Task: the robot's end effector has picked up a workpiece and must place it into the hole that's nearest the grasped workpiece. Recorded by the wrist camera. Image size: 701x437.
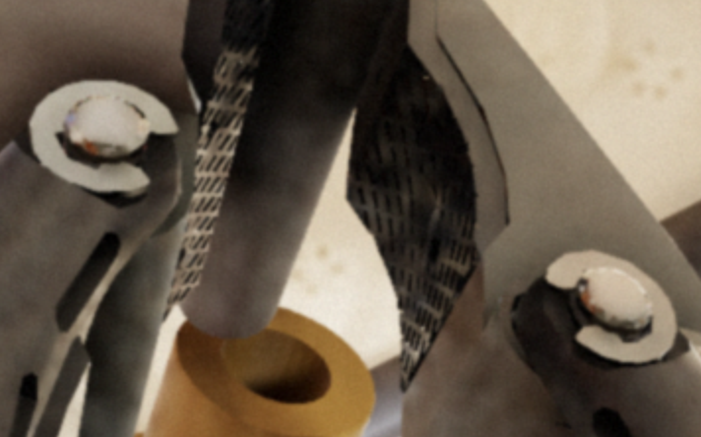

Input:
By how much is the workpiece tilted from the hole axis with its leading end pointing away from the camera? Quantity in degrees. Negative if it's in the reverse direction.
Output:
22.3

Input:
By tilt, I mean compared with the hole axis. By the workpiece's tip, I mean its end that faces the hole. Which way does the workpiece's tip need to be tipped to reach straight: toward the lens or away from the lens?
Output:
Toward the lens, by 22.3°.

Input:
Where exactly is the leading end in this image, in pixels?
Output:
(226, 296)

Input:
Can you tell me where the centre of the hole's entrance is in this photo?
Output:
(276, 364)

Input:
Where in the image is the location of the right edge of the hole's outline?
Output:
(331, 384)

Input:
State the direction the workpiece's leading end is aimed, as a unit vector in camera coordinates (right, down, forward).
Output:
[-0.17, 0.65, 0.74]

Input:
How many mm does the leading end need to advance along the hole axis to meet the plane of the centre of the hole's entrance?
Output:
8.1 mm

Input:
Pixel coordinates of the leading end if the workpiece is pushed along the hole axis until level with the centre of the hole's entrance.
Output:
(210, 343)

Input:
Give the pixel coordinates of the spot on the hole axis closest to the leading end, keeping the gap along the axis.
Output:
(293, 317)

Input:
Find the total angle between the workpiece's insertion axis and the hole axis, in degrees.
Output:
22.3 degrees
